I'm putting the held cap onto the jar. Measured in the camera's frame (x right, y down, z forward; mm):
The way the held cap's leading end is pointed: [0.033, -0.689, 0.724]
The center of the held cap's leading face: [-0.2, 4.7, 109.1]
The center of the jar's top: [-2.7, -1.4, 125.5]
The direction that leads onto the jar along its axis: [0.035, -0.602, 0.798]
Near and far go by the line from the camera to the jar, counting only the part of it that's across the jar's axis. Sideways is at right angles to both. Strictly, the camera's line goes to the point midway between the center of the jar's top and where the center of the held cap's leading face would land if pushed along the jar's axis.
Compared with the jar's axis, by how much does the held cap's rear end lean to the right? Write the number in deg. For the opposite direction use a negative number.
+0.6
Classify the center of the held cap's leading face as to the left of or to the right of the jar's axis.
right
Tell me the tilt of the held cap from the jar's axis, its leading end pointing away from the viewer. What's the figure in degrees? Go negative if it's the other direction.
-6.5
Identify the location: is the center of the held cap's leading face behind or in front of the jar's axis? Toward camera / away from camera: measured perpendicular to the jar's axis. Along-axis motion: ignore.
in front
